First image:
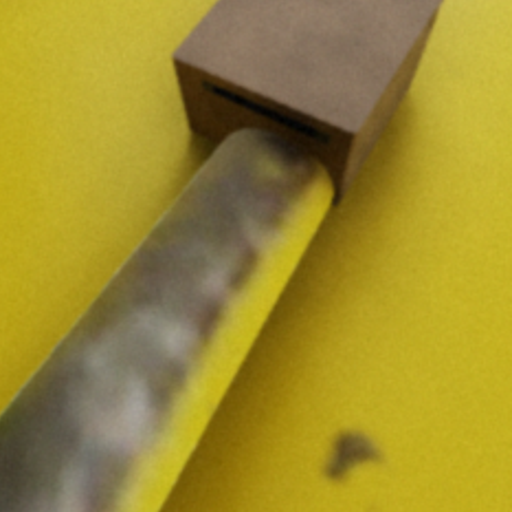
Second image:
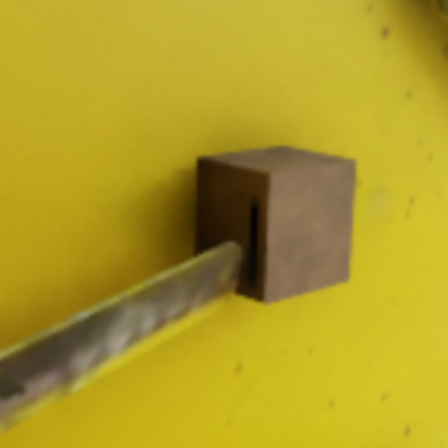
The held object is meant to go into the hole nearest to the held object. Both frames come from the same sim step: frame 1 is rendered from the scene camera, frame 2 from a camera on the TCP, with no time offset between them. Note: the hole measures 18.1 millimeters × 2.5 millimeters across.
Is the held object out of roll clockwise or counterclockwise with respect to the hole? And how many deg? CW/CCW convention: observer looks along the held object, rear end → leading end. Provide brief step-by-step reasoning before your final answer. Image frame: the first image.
Across its leading end, its midline runs from (256, 125) to (329, 167)
Matched to the hole, that would run from (255, 130) to (331, 163)
So it's rolled about 11° clockwise
So: 11 deg clockwise

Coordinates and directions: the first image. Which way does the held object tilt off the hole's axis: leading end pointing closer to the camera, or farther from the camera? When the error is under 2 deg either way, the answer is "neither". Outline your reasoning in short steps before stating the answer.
If it were straight, the held object would be seen about 63° from end-on
It's seen about 48° from end-on
Its rear end leans 63 - 48 = 15° closer to the camera, so its leading end points farther from the camera
So: Farther

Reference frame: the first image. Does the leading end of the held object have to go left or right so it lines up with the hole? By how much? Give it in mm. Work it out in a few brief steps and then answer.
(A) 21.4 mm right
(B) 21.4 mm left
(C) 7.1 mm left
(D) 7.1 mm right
Leading end at (291, 146), hole at (260, 109)
Gap along the axis ≈ 2.2 mm
Pushed straight in, it lands at (298, 136)
Its miss has a component of 46.6 px right
Scale that way ≈ 6.58 px/mm
Offset = 46.6 / 6.58 = 7.1 mm
So: C
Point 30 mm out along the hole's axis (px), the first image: (153, 255)
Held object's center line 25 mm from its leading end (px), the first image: (211, 260)
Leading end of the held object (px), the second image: (237, 268)
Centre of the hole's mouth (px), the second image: (253, 242)
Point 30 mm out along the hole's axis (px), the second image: (154, 264)
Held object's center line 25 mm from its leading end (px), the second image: (177, 299)
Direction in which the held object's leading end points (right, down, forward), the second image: [0.55, -0.23, 0.80]
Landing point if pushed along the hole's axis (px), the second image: (244, 266)

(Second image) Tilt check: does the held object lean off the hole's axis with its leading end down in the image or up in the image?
Up

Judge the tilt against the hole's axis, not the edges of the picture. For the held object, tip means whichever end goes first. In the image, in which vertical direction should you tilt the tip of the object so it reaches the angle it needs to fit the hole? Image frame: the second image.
Down
